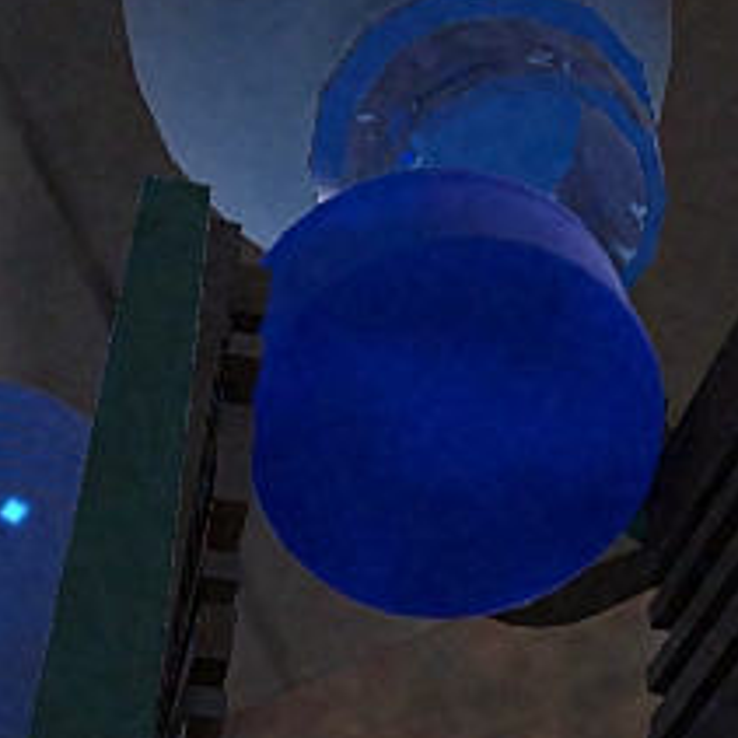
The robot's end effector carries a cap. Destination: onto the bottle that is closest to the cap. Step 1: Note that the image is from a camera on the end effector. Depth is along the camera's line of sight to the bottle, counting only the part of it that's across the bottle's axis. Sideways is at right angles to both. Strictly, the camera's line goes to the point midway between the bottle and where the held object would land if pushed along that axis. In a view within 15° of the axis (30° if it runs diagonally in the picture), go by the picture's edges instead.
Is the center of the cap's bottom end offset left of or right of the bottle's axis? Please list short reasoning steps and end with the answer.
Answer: Leading end at (428,359), bottle at (524,213)
Gap along the axis ≈ 25.4 mm
Pushed straight on, it lands at (374,235)
Its miss has a component of 142.4 px left
Scale that way ≈ 12.19 px/mm
Offset = 142.4 / 12.19 = 11.7 mm
Answer: Left

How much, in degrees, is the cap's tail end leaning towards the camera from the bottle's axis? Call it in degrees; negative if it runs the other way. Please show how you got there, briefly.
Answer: If it were straight, the cap would be seen about 26° from end-on
It's seen about 27° from end-on
Its tail end leans 27 - 26 = 1° farther from the camera, so its leading end points closer to the camera
Answer: -1
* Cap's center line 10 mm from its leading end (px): (452,421)
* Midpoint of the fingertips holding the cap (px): (467,356)
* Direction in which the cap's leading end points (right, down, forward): [-0.11, -0.44, 0.89]
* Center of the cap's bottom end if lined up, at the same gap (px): (600,333)
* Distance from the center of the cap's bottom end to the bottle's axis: 12.6 mm
